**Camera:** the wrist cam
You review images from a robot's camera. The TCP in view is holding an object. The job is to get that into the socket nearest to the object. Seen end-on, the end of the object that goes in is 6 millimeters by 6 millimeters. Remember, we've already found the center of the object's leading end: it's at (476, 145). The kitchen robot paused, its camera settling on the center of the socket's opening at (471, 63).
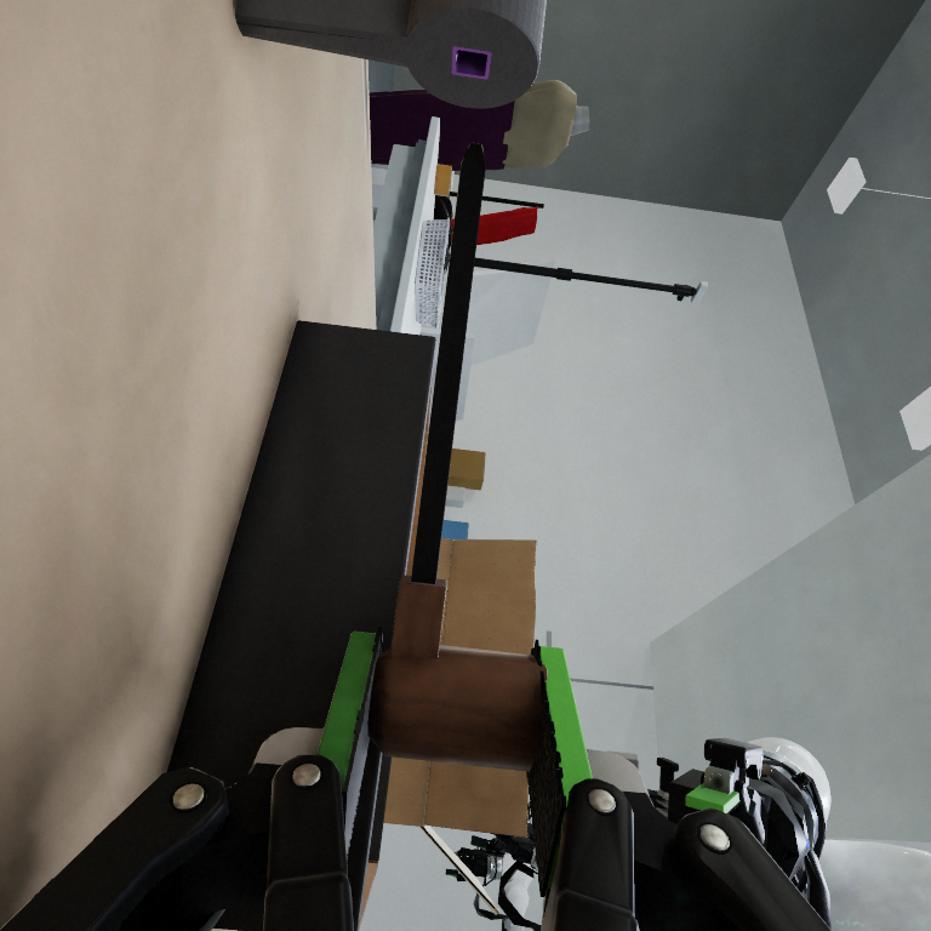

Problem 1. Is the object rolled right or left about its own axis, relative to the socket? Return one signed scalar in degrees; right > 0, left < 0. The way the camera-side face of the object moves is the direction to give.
-2
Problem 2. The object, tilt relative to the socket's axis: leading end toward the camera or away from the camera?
toward
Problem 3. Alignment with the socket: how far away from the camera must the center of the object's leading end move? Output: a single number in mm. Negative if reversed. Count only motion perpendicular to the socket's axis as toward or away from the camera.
2
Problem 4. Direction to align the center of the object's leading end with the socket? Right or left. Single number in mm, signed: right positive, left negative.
-4
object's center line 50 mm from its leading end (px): (451, 349)
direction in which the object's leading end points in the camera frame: [0.12, -0.99, 0.02]
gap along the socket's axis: 22 mm
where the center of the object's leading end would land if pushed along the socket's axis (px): (486, 60)
